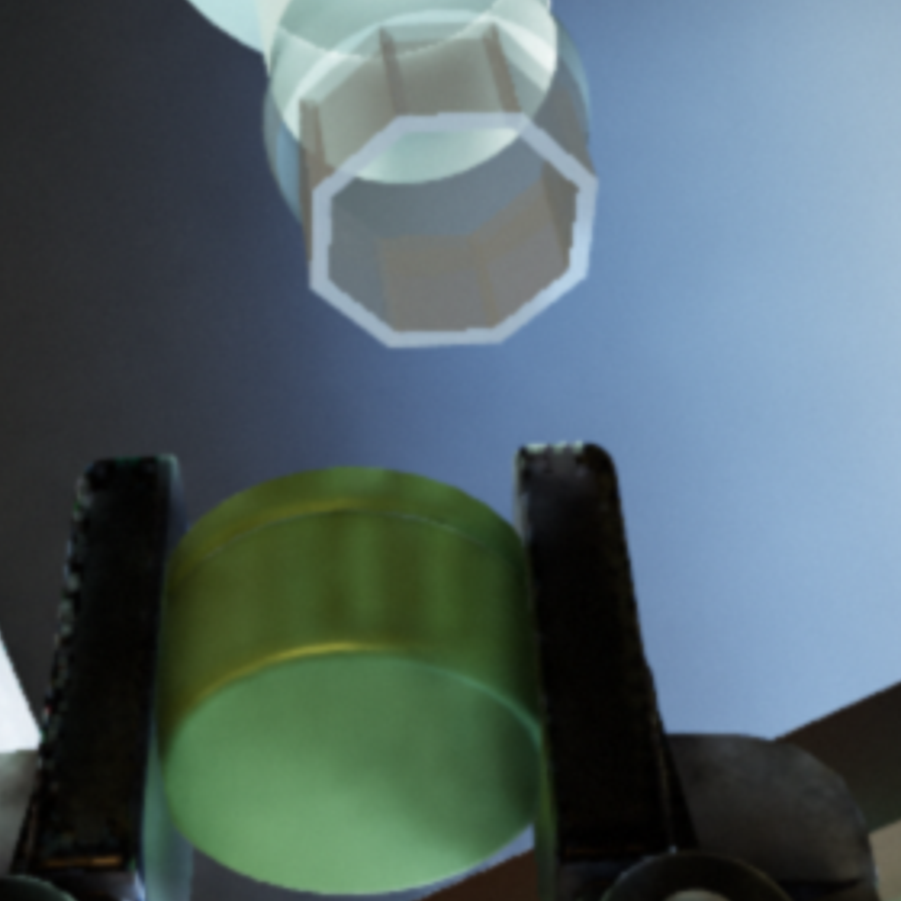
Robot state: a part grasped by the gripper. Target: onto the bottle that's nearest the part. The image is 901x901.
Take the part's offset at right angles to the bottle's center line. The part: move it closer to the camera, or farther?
Closer
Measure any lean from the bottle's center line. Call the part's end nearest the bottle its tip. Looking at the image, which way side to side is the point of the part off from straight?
Right
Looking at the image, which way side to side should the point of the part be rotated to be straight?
Left
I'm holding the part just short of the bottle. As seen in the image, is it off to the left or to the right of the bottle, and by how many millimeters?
To the left, 11.7 mm
